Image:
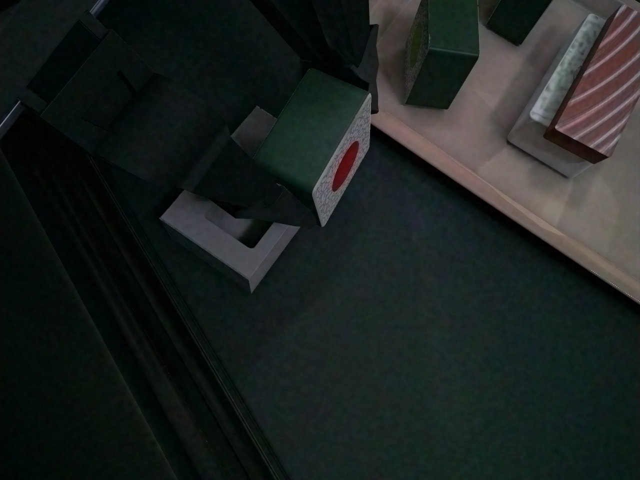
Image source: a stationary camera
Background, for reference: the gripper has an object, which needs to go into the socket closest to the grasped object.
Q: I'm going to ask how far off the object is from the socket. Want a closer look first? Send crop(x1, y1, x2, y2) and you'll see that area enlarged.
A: crop(160, 0, 500, 340)
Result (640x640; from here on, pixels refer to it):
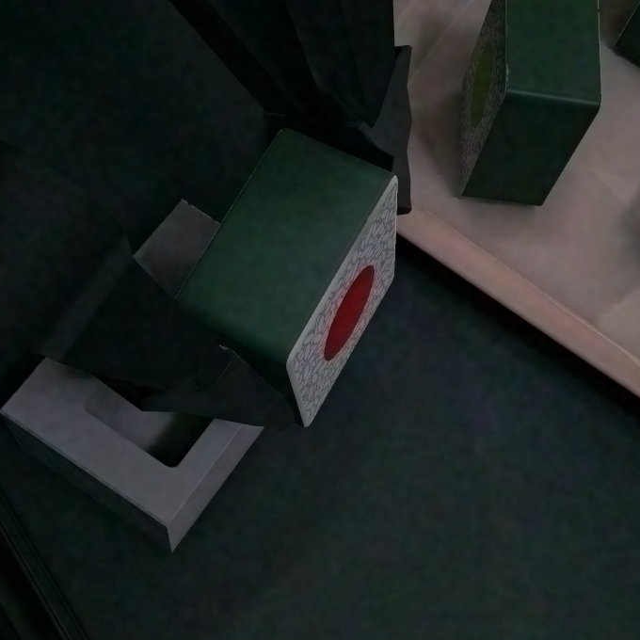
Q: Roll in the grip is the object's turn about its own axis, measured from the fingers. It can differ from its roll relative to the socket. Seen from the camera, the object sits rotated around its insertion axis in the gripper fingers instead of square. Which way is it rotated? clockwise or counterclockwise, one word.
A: counterclockwise
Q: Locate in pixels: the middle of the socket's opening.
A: (184, 366)
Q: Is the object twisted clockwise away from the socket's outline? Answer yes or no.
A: No
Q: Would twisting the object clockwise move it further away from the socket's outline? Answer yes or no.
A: No
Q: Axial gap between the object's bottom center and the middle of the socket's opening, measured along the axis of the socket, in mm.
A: 6 mm
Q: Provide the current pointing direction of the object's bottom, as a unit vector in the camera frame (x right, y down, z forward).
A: [0.12, 0.26, 0.96]
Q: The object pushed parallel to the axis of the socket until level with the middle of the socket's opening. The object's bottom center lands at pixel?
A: (305, 343)
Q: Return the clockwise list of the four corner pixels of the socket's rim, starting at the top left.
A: (195, 269), (283, 327), (173, 471), (80, 407)
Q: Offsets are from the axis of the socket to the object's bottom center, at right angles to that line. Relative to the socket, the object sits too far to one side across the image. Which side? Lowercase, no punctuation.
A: right
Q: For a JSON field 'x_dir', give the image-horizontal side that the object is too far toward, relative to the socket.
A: right
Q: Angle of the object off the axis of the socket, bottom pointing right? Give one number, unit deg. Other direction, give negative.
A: +12
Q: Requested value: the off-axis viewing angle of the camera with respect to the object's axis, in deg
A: 23 degrees
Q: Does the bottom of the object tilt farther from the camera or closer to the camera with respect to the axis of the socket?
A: farther
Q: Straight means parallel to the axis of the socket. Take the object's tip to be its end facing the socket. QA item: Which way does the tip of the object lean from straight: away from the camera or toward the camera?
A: The tip leans 4° away from the camera.
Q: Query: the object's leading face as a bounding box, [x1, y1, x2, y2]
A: [220, 237, 396, 431]
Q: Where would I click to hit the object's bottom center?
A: (308, 331)
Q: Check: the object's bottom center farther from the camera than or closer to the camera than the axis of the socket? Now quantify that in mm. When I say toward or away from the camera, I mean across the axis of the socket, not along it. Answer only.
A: farther, 8 mm
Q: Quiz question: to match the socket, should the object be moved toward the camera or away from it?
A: Toward it
